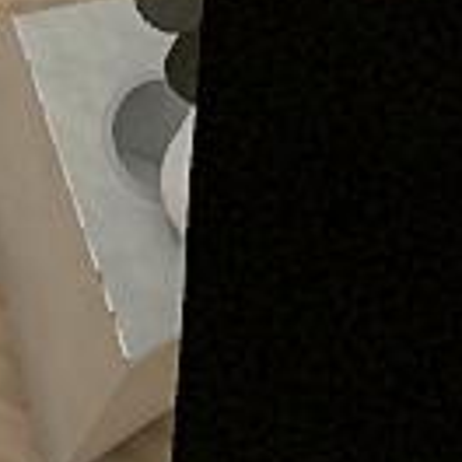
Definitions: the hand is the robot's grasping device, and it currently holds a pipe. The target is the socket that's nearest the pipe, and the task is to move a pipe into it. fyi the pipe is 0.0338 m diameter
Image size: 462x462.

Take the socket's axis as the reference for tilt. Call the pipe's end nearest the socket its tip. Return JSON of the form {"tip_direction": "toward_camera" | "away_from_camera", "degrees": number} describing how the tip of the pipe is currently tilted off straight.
{"tip_direction": "away_from_camera", "degrees": 6}
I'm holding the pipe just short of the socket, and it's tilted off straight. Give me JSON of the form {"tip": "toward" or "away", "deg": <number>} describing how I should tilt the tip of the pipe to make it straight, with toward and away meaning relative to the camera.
{"tip": "toward", "deg": 6}
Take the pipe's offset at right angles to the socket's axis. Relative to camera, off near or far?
Near
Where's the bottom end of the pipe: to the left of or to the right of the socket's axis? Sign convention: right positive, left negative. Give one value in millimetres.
18.7
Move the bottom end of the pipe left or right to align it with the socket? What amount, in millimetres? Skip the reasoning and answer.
left, 18.7 mm
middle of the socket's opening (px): [171, 132]
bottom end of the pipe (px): [220, 182]
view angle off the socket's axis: 39 degrees
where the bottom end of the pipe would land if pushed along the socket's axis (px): [206, 204]
